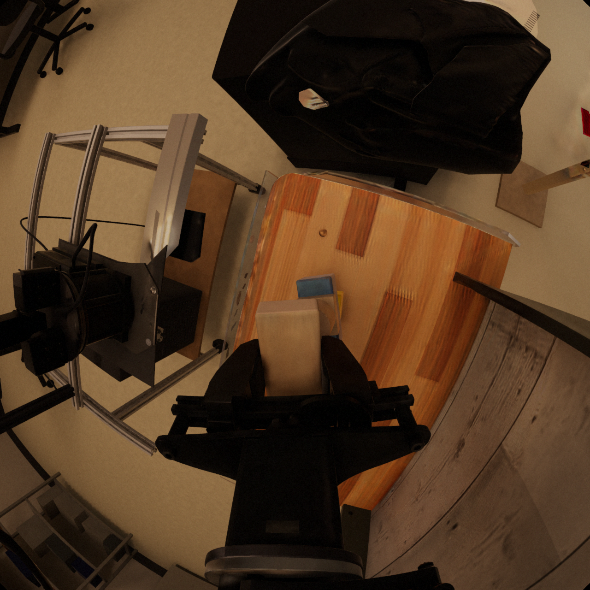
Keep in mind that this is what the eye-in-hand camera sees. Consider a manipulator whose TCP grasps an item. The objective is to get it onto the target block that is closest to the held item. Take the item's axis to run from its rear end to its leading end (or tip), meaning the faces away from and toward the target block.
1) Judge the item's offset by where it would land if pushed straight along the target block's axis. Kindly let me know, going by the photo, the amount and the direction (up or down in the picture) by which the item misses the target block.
Down, 3 mm
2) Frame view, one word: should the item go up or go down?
up
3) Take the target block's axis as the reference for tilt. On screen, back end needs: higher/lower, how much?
Higher, 13°
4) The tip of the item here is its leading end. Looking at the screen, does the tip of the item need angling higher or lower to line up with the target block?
Lower
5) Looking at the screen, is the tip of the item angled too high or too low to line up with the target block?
Too high
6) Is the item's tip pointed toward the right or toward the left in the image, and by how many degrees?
Toward the left, 14°
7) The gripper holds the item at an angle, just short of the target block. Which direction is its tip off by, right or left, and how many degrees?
Left, 14 degrees
